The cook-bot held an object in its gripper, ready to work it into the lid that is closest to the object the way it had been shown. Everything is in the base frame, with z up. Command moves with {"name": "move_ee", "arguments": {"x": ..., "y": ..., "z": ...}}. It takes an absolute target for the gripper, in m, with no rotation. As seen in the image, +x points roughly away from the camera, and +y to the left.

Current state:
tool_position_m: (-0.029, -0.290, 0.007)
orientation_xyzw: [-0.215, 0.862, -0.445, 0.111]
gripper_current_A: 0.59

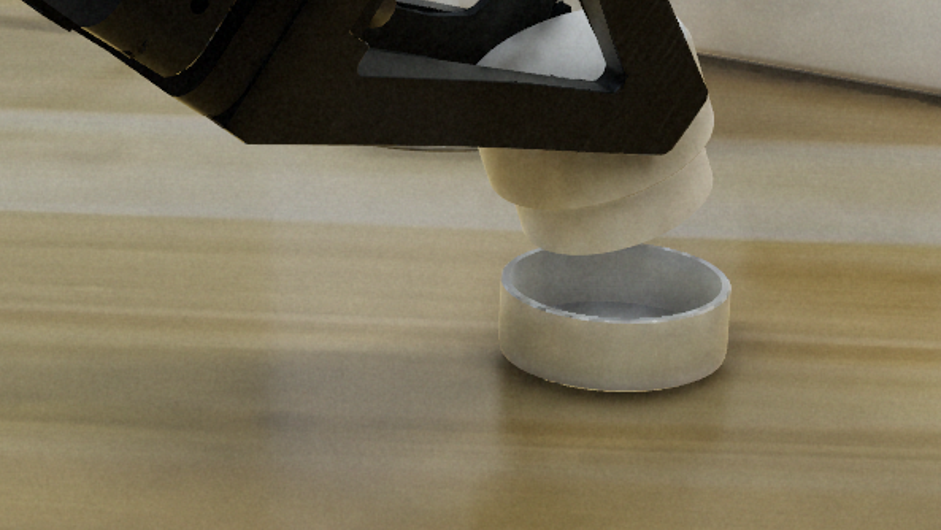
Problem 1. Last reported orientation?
[-0.215, 0.862, -0.445, 0.111]
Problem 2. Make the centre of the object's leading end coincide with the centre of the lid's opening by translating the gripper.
{"name": "move_ee", "arguments": {"x": -0.035, "y": -0.290, "z": -0.003}}
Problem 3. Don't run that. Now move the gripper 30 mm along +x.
{"name": "move_ee", "arguments": {"x": 0.001, "y": -0.290, "z": 0.007}}
